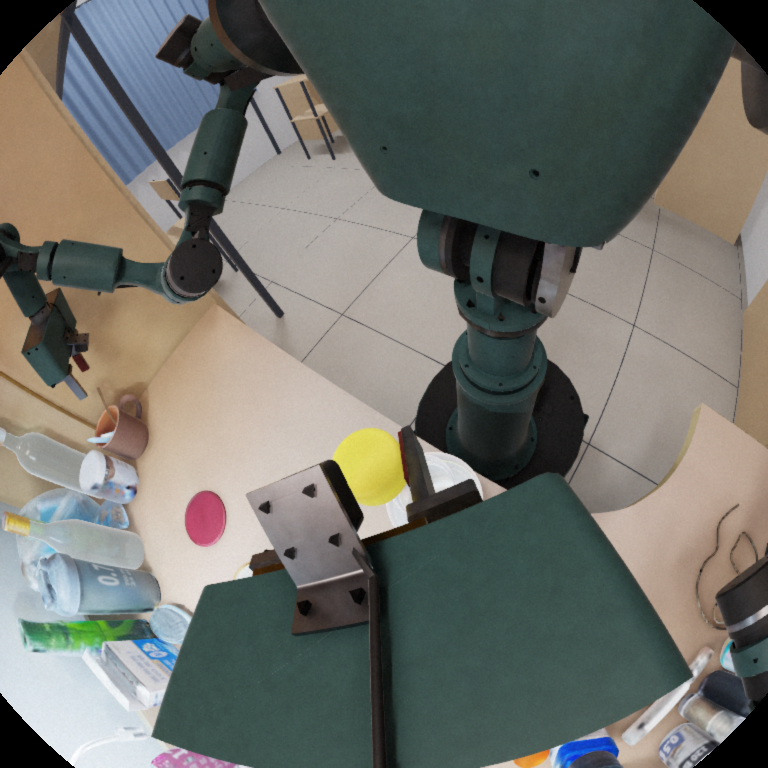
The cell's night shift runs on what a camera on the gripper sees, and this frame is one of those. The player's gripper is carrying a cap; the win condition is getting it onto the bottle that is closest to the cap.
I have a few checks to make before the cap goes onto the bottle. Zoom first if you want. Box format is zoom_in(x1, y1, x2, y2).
zoom_in(250, 320, 500, 570)
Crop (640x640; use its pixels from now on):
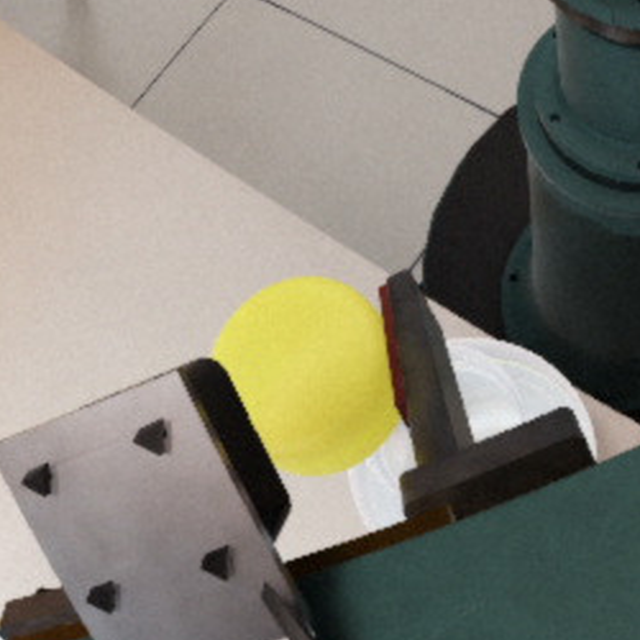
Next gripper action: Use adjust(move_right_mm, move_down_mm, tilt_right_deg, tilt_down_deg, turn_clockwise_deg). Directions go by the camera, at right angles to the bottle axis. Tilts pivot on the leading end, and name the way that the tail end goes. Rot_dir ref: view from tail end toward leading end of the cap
adjust(24.0, 7.3, 7, 6, 0)
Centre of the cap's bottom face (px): (321, 387)
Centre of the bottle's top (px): (440, 423)
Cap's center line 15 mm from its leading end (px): (293, 364)
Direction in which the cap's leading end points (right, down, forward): [0.36, 0.53, 0.77]
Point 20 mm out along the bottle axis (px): (425, 406)
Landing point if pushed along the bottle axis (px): (335, 398)
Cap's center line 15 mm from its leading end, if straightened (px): (301, 371)
